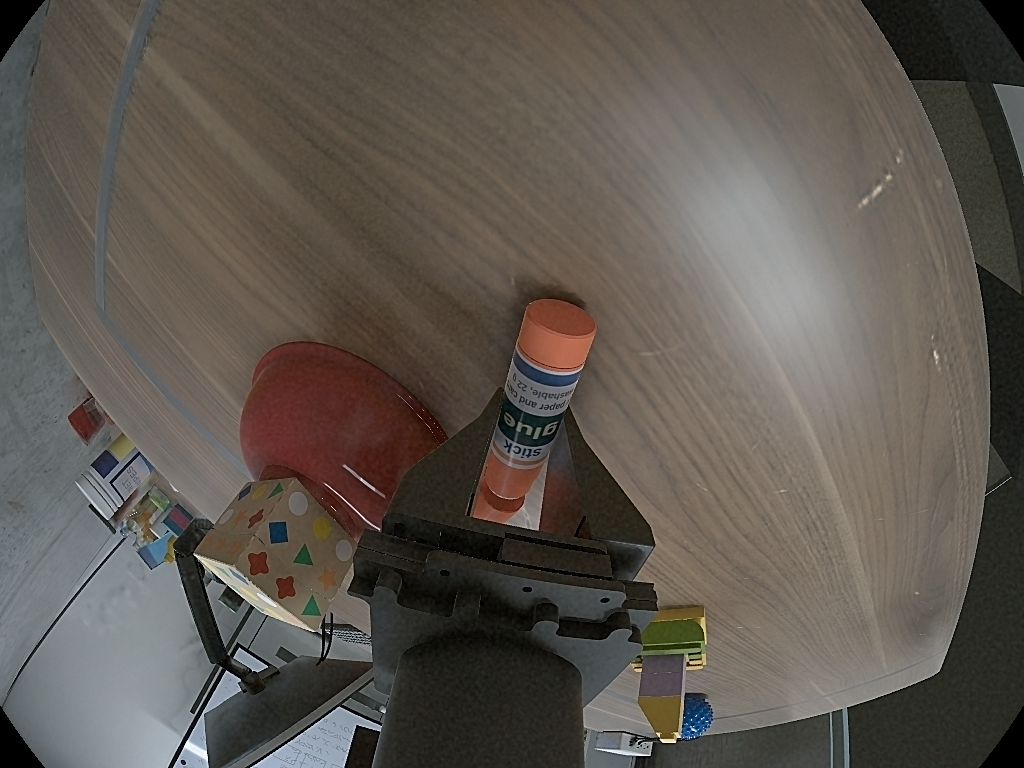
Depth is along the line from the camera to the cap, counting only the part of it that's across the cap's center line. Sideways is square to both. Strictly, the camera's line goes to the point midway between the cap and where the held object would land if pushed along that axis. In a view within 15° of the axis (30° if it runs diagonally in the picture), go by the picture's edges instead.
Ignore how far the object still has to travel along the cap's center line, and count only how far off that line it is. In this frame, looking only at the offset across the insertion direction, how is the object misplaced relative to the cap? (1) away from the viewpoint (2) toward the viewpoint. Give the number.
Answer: 2
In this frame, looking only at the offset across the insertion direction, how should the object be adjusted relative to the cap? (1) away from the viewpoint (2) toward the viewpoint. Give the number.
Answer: 1
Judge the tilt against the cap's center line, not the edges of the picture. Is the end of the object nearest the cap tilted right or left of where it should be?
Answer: right
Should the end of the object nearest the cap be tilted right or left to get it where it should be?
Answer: left
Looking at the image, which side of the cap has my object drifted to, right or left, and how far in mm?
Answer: Left, 0.9 mm
